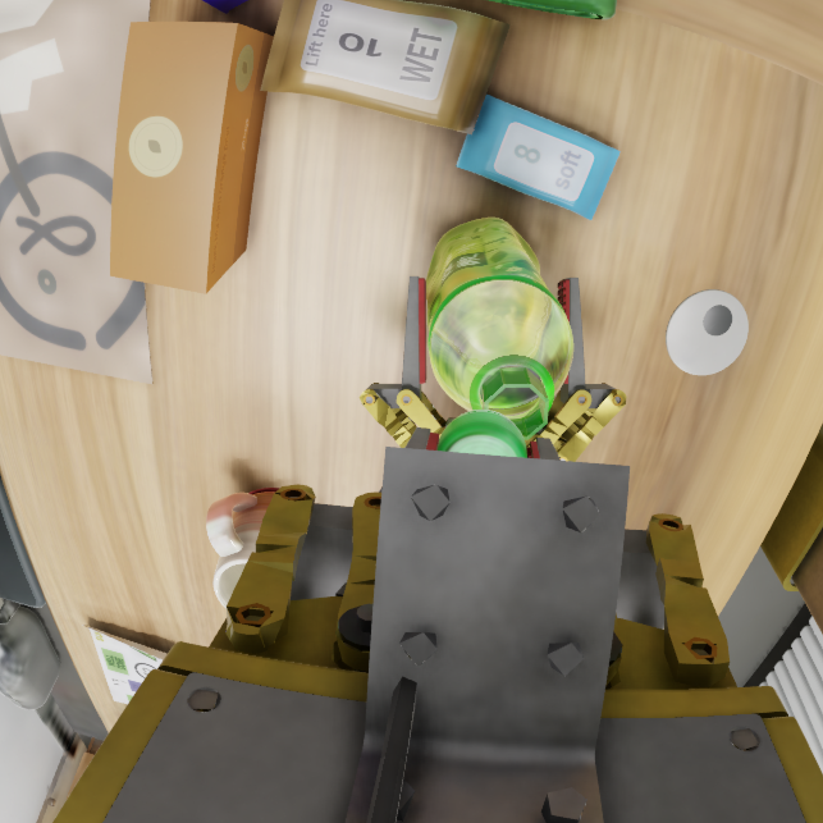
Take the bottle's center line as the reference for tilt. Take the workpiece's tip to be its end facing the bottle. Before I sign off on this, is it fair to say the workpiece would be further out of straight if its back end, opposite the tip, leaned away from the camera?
No

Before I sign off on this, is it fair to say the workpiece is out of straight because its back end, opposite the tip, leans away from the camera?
No

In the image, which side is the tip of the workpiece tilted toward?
Right

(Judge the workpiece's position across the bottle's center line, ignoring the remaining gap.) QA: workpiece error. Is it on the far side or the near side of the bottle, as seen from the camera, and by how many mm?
Far side, 3.8 mm

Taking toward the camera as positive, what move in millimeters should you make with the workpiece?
3.8 mm

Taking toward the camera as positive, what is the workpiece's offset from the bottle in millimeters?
-3.8 mm

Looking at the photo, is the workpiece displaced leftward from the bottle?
Yes

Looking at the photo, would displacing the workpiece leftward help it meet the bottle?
No
